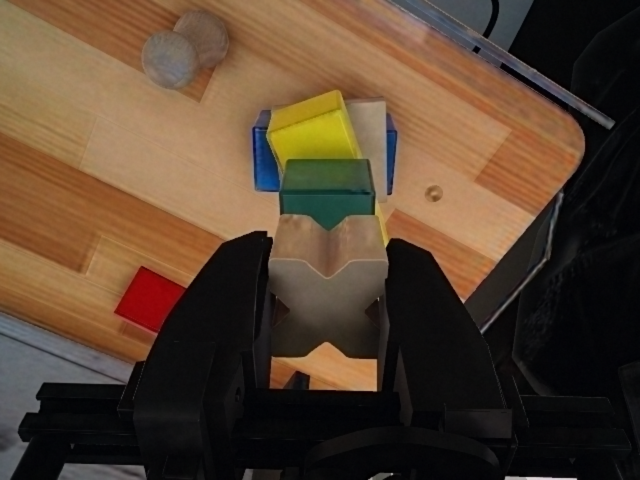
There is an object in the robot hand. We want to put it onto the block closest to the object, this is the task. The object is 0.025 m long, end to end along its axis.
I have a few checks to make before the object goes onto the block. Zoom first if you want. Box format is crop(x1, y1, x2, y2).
crop(200, 20, 480, 300)
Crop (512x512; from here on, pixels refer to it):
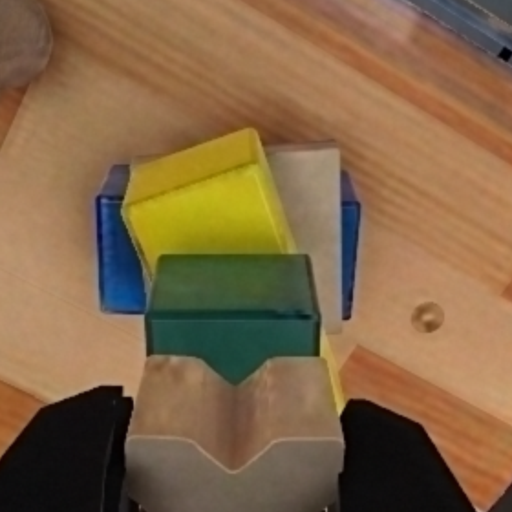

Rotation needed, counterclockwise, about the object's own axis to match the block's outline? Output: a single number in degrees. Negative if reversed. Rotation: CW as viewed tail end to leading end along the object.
1

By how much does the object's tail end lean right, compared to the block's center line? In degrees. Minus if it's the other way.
0

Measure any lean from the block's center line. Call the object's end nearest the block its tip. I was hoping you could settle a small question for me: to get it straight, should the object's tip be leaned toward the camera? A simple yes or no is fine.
Yes

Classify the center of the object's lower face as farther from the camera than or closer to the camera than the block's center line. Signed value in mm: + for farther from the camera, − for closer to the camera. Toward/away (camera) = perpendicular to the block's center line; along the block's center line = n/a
-9.7

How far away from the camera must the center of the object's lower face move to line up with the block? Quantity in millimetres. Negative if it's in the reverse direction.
9.7

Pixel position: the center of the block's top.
(232, 391)

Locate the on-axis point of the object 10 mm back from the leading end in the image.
(233, 471)

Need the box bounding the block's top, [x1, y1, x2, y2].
[142, 313, 322, 462]

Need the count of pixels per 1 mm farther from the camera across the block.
5.1

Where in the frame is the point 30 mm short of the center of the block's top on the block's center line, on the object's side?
(231, 488)

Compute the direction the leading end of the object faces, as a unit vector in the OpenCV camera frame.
[0.02, -0.41, 0.91]

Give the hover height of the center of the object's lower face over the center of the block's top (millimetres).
31.8

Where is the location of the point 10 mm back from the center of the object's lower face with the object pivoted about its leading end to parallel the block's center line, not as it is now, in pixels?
(233, 476)

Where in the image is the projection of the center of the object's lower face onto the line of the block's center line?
(231, 495)

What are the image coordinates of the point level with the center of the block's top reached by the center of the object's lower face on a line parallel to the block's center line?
(235, 340)
